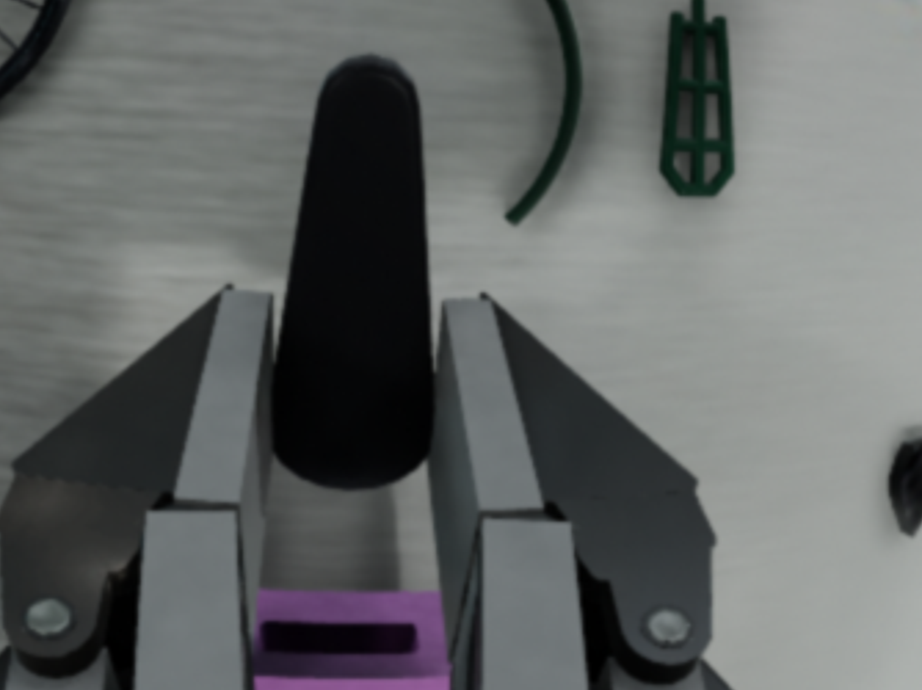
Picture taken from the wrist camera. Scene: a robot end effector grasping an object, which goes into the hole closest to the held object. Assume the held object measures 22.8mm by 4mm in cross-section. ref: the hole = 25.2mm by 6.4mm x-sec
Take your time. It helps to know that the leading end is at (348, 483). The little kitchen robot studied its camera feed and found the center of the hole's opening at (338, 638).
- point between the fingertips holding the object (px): (353, 384)
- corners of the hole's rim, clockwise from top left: (259, 620), (416, 622), (419, 653), (258, 651)
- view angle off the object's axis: 40.7°
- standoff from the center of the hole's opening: 29.2 mm
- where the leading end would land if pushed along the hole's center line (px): (339, 601)
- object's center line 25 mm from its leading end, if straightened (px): (359, 347)
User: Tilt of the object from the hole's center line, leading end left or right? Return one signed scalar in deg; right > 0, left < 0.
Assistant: 1.4
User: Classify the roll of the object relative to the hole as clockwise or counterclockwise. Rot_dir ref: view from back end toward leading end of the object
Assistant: clockwise
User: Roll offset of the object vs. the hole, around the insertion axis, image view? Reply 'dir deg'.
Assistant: cw 2.4
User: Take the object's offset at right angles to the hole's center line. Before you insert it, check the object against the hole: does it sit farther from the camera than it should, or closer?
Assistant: Farther
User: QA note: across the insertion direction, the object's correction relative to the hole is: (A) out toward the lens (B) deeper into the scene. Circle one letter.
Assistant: A
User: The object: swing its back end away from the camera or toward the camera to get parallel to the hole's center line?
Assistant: away
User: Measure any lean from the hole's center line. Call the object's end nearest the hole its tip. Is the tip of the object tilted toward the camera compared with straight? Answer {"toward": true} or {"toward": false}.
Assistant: {"toward": false}
